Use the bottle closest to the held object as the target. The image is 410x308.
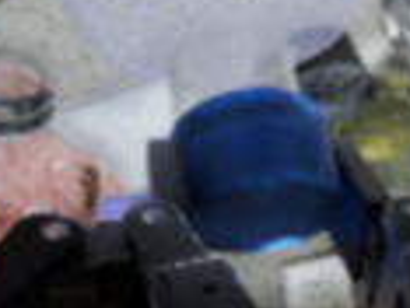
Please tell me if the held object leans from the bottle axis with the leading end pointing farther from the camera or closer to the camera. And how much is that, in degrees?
0 deg
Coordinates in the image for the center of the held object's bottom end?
(246, 131)
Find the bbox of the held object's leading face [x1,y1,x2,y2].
[168, 85, 323, 169]
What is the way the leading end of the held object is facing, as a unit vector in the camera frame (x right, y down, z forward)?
[-0.02, -0.78, 0.62]
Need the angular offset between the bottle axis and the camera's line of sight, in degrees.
58 deg
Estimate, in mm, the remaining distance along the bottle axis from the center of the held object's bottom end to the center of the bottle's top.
8 mm
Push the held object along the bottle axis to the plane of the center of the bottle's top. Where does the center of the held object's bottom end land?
(243, 107)
